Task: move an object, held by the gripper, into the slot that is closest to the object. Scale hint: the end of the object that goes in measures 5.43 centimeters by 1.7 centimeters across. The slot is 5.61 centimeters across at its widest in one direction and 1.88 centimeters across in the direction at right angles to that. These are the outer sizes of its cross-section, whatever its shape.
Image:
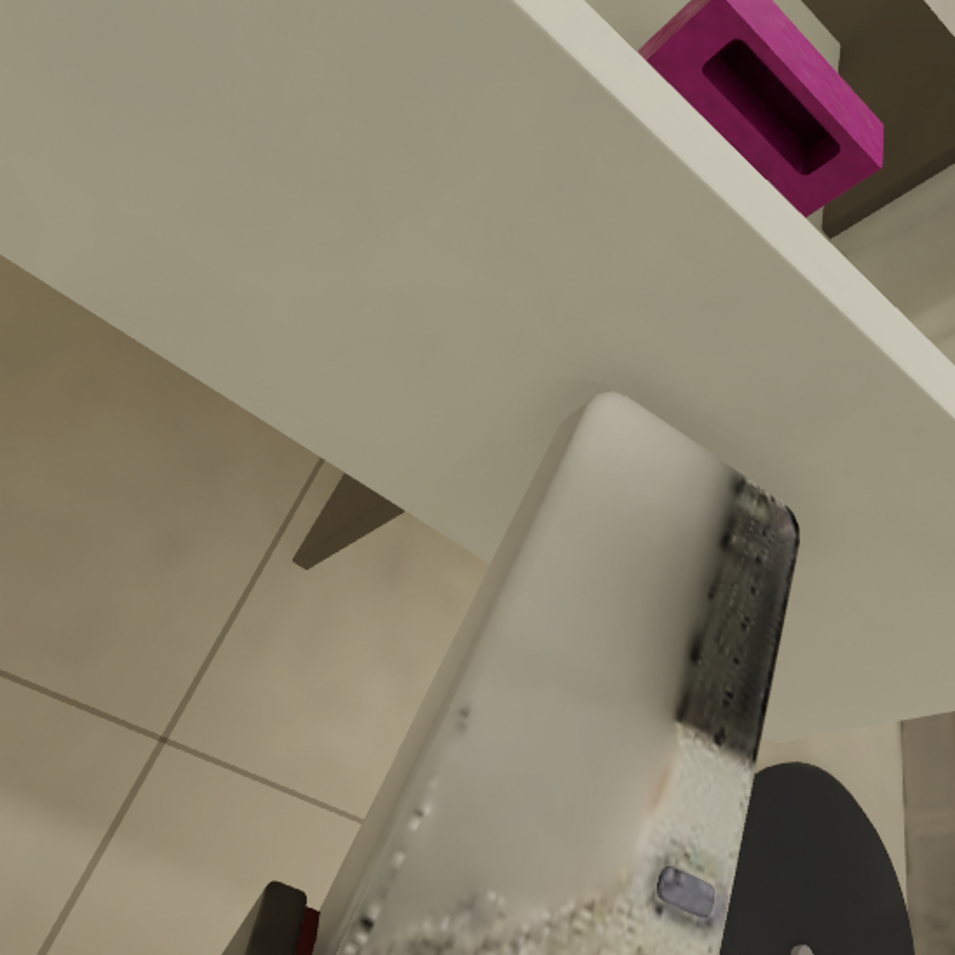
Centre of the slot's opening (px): (772, 110)
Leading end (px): (688, 458)
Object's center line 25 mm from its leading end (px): (652, 566)
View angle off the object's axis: 58°
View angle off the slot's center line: 28°
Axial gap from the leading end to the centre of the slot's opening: 155.8 mm
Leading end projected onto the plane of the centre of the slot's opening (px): (773, 108)
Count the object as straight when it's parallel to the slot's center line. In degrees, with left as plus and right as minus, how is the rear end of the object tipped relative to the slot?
+4°
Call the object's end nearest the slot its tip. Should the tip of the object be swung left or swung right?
It should be swung left.
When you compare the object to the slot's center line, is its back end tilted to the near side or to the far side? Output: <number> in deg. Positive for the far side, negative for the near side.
+5
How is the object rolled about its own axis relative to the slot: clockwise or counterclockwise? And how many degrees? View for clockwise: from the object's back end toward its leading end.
9° counterclockwise
